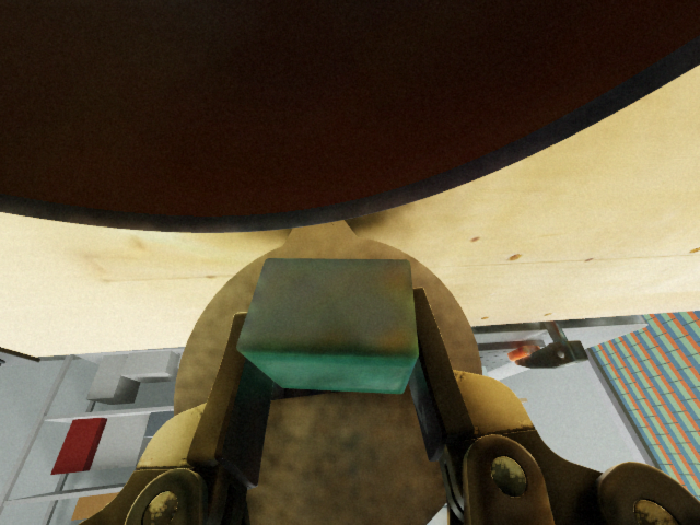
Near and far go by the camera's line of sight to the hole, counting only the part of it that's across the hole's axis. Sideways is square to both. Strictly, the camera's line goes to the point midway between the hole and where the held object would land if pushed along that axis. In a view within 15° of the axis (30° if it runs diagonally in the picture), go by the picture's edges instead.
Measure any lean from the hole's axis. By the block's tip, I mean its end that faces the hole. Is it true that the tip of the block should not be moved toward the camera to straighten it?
Yes

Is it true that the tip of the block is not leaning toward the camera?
No

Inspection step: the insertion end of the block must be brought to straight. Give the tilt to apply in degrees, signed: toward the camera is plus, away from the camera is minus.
-4°

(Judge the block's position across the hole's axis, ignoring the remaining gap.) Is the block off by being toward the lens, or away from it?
Toward the lens, 6 mm.

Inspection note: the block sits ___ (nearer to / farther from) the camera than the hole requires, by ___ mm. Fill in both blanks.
Nearer to, 6 mm

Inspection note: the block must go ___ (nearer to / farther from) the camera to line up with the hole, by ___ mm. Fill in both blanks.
Farther from, 6 mm

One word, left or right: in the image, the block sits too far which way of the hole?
right

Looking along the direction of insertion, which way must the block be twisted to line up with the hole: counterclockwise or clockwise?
counterclockwise

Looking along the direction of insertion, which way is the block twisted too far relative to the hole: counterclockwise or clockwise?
clockwise

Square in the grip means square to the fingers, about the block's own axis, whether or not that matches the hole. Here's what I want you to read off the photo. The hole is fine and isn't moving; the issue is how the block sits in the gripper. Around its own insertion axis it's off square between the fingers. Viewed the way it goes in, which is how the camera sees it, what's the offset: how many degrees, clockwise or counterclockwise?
9 degrees clockwise

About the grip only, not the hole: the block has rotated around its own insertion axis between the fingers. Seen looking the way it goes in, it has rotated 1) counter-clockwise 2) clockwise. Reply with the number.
2
